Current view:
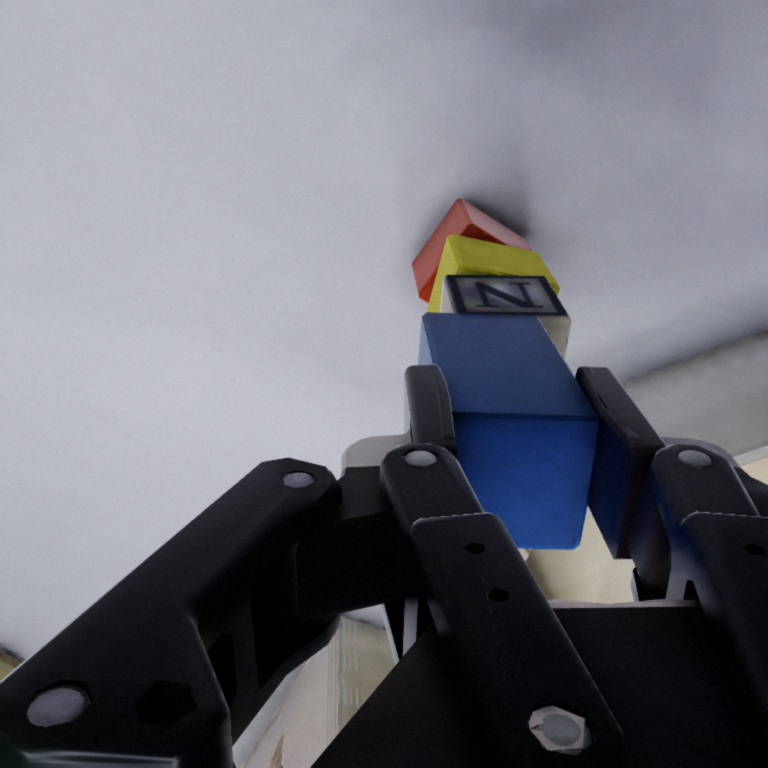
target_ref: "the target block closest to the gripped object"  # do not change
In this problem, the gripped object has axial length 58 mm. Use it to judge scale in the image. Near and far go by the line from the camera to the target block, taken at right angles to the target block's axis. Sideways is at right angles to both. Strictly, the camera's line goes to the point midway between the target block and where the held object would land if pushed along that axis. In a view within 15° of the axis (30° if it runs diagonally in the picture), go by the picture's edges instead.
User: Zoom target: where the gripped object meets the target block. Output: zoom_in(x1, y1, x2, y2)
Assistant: zoom_in(290, 180, 680, 570)
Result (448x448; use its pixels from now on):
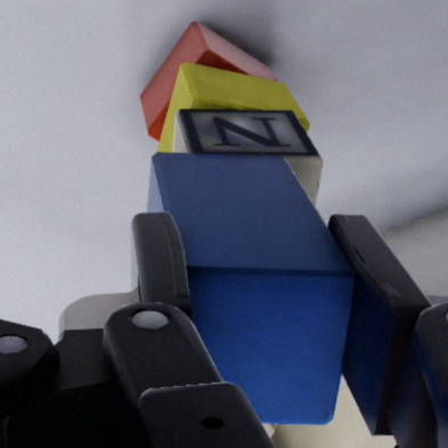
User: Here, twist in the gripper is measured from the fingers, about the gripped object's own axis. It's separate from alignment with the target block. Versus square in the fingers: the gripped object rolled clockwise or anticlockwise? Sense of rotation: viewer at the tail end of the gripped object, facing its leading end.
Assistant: Clockwise
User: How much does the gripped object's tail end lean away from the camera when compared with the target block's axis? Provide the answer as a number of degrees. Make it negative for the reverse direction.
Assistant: -5
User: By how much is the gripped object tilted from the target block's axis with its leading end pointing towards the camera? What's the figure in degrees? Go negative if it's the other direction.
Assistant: -5
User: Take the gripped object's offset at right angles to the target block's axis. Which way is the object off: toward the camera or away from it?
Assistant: Toward the camera, 5.7 mm.
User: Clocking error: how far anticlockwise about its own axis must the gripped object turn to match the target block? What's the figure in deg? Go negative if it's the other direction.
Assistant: 1
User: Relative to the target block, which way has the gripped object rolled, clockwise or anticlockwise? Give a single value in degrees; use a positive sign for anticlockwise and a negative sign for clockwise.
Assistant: -1
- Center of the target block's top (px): (250, 216)
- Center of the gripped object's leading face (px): (212, 216)
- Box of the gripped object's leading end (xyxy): [141, 150, 287, 278]
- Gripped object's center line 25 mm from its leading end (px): (229, 264)
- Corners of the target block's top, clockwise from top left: (190, 154), (325, 157), (305, 274), (179, 272)
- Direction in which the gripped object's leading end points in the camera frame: [-0.03, -0.40, 0.92]
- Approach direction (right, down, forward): [-0.05, -0.48, 0.88]
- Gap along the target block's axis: 4.2 mm
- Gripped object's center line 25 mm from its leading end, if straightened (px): (231, 275)
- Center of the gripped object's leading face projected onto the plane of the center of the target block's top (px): (209, 207)
